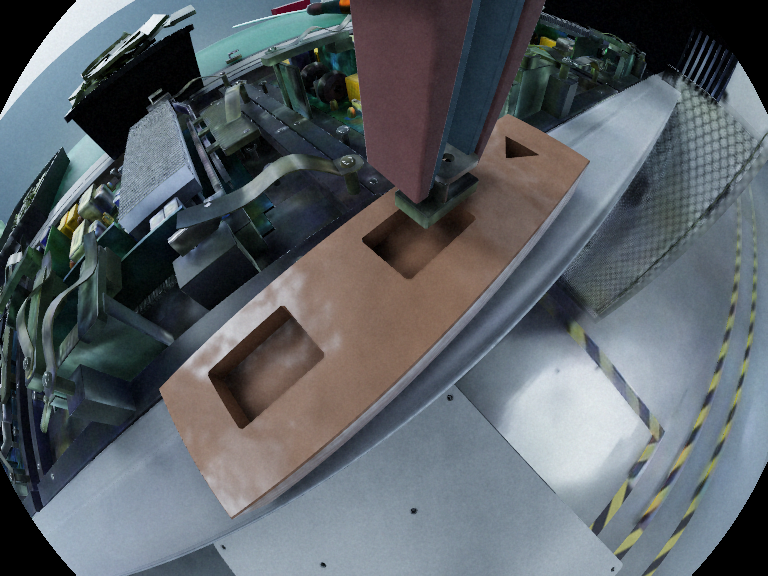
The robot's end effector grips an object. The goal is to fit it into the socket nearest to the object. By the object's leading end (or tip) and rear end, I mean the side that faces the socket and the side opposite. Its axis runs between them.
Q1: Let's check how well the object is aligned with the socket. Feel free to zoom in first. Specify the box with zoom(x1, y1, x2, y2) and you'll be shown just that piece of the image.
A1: zoom(320, 60, 540, 280)
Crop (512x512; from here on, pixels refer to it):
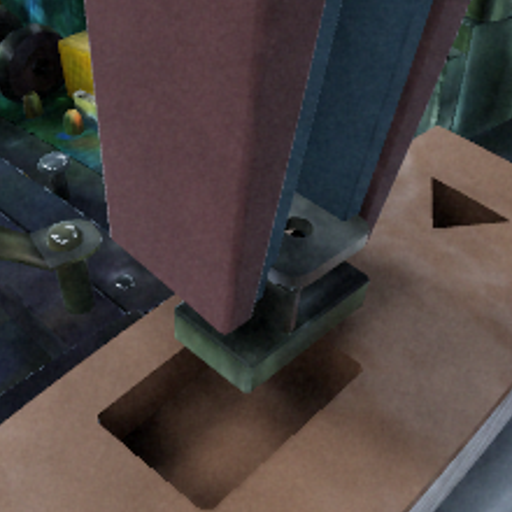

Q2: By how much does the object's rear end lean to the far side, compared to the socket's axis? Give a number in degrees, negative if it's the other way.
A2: -1

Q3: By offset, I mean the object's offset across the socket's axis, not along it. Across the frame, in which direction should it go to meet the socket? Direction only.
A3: left

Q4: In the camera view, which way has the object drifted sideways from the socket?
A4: To the right

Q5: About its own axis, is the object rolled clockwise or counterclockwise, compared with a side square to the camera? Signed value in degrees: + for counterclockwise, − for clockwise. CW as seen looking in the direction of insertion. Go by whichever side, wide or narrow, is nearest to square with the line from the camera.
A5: -36

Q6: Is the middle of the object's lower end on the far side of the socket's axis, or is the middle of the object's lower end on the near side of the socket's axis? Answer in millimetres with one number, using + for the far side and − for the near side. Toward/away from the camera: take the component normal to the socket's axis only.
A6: 10.6

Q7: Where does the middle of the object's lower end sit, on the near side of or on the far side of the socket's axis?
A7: Far side

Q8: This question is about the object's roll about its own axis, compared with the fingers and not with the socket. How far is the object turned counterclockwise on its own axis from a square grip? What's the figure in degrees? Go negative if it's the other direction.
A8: 1

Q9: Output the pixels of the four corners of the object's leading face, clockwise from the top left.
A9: (171, 335), (292, 254), (365, 303), (246, 395)

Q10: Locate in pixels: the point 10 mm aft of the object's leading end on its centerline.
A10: (280, 259)

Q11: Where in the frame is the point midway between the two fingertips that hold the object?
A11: (246, 219)

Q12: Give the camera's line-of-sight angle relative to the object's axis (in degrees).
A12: 44

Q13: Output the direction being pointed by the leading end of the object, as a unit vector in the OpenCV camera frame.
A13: [0.04, 0.43, 0.90]

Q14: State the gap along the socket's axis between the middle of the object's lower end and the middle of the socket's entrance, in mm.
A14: 2.4

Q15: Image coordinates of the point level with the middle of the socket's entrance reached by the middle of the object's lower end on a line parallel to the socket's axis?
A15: (271, 330)

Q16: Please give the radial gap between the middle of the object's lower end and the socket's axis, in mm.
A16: 11.5

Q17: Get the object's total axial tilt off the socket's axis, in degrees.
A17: 3
